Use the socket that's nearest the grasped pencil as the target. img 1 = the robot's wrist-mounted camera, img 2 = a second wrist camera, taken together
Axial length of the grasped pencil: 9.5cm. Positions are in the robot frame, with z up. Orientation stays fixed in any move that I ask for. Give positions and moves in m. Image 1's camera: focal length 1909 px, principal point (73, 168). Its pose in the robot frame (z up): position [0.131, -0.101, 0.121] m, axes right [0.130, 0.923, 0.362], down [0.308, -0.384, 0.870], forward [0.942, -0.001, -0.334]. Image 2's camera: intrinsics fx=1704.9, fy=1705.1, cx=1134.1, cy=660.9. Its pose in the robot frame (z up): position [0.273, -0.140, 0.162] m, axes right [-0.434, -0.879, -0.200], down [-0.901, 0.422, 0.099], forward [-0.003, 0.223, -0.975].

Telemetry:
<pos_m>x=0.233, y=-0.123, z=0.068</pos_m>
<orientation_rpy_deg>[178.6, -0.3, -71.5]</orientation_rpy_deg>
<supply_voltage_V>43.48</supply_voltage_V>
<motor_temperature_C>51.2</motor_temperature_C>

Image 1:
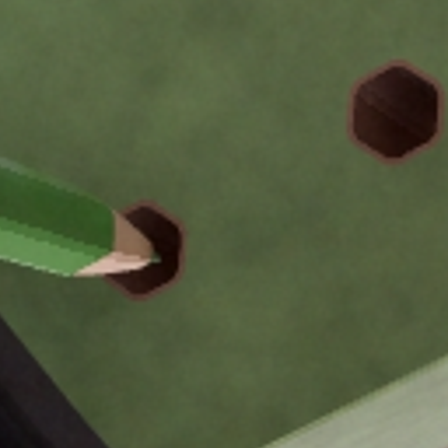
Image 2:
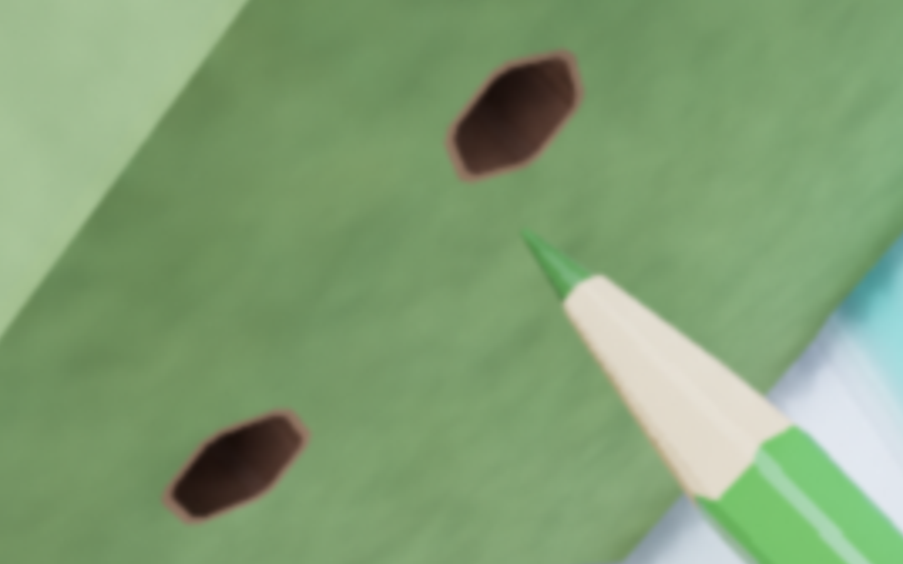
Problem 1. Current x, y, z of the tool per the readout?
x=0.233, y=-0.123, z=0.068

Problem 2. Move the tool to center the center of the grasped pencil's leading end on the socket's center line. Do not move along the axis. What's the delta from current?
x=0.001, y=-0.003, z=-0.004

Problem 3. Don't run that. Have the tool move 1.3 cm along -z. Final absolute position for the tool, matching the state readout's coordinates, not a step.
x=0.233, y=-0.123, z=0.055
